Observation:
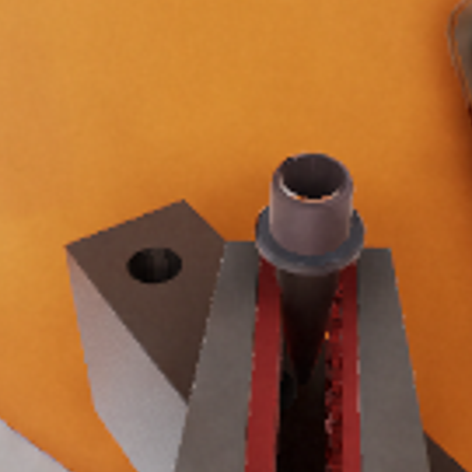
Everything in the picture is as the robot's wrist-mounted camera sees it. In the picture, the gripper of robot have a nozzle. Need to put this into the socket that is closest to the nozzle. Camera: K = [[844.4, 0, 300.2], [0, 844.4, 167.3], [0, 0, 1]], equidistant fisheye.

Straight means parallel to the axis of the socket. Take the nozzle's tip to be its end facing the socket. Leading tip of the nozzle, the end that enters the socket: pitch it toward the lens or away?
Toward the lens

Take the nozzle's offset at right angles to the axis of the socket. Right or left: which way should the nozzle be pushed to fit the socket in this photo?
It should be pushed to the left.

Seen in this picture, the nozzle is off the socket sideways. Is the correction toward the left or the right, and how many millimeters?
Toward the left, 5.6 mm
